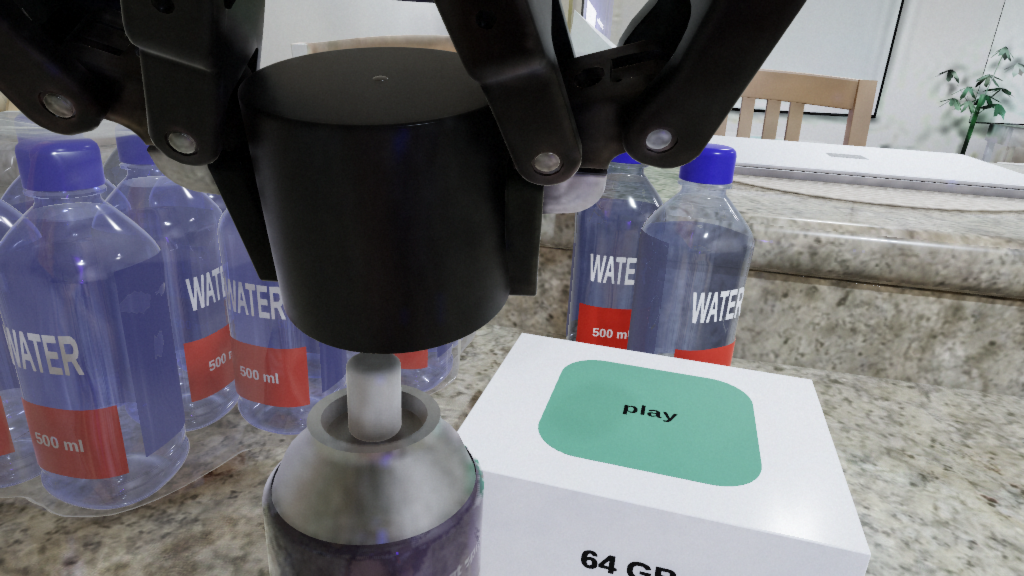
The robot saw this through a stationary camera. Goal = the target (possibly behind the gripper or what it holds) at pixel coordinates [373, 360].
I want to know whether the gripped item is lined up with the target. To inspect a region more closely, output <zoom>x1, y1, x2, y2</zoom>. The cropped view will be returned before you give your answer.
<zoom>270, 30, 660, 420</zoom>
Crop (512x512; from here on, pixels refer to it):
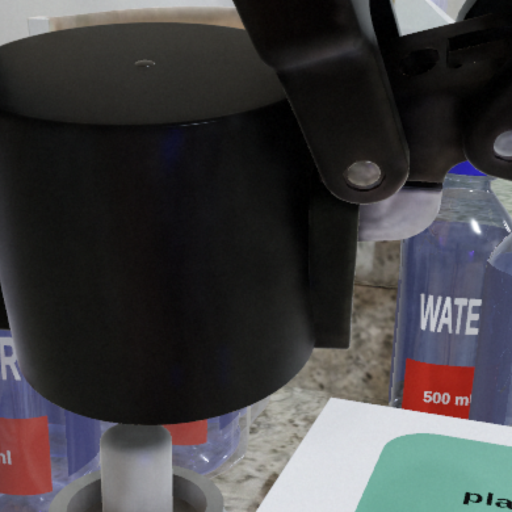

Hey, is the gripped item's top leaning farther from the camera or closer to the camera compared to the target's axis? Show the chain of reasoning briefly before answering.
If it were straight, the gripped item would be seen about 70° from end-on
It's seen about 57° from end-on
Its top leans 70 - 57 = 13° closer to the camera, so its lower end points farther from the camera
Answer: closer

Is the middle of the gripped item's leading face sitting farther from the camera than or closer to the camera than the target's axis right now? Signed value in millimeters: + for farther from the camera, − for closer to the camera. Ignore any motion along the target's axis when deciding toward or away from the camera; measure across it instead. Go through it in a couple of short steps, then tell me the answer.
Lower end at [169, 332], target at [135, 433]
Gap along the axis ≈ 14.4 mm
Pushed straight on, it lands at [170, 406]
Its miss has a component of 25.2 px farther from the camera
Scale that way ≈ 2.52 px/mm
Offset = 25.2 / 2.52 = 10.0 mm
Answer: 10.0

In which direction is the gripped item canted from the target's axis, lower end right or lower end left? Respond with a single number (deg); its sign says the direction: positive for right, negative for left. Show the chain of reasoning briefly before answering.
Lower end at [169, 332]
30 mm back along its center line: [154, 170]
If it were straight, that would be at [167, 159]
The difference has a component of 13.7 px left
At about 6.39 px/mm, that's 13.7 / 6.39 = 2.1 mm
Its top leans asin(2.1 / 30) = 4° that way, so its lower end points right
Answer: 4

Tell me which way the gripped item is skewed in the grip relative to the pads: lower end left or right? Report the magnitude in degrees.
right, 1°

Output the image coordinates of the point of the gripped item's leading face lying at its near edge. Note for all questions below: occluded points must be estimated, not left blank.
[177, 424]

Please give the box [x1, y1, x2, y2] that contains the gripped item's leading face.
[16, 261, 316, 426]

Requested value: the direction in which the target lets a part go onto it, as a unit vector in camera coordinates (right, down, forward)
[-0.05, 0.94, 0.35]

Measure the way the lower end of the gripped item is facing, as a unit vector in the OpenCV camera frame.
[-0.02, 0.83, 0.56]

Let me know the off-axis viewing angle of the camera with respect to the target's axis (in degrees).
63°

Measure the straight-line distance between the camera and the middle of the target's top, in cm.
14.6 cm
